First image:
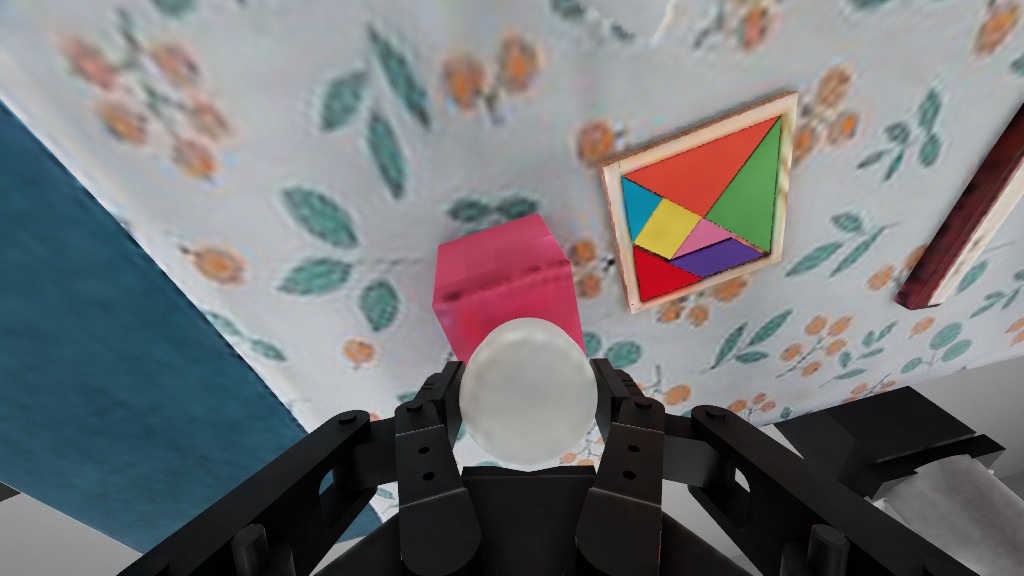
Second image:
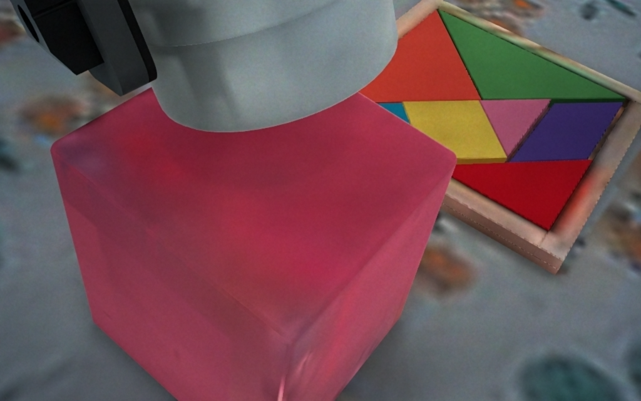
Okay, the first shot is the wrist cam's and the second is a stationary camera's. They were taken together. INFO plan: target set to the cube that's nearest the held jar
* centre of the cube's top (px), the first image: x=518, y=338
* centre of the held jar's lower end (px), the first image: x=526, y=371
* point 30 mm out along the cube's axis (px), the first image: x=528, y=380
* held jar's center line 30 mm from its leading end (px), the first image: x=526, y=401
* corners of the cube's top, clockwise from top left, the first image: x=428, y=303, x=569, y=260, x=590, y=366, x=476, y=401
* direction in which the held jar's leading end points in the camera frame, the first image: [0.04, -0.16, 0.99]
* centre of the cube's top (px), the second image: x=268, y=150
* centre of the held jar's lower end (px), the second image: x=278, y=67
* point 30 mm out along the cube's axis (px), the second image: x=278, y=41
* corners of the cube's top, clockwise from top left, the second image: x=40, y=142, x=255, y=25, x=476, y=158, x=288, y=343
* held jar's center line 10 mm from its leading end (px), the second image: x=263, y=21
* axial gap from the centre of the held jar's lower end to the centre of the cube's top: 24 mm
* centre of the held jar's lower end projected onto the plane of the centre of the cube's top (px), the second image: x=270, y=150
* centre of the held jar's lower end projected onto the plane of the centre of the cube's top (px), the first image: x=518, y=338

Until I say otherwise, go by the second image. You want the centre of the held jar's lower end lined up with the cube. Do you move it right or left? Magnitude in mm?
0 mm

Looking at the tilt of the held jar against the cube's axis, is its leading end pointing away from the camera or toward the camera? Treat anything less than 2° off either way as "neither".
toward

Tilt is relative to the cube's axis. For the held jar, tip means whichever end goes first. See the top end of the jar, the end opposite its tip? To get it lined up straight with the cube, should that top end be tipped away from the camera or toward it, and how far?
Toward the camera, 13 degrees.

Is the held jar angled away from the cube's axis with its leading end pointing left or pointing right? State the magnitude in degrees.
right, 22°

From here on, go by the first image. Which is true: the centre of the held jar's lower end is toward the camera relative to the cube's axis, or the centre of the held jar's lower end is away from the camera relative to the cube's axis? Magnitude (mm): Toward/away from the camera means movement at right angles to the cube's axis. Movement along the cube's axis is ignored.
0 mm

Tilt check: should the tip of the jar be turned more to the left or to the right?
left

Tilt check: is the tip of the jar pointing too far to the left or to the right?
right
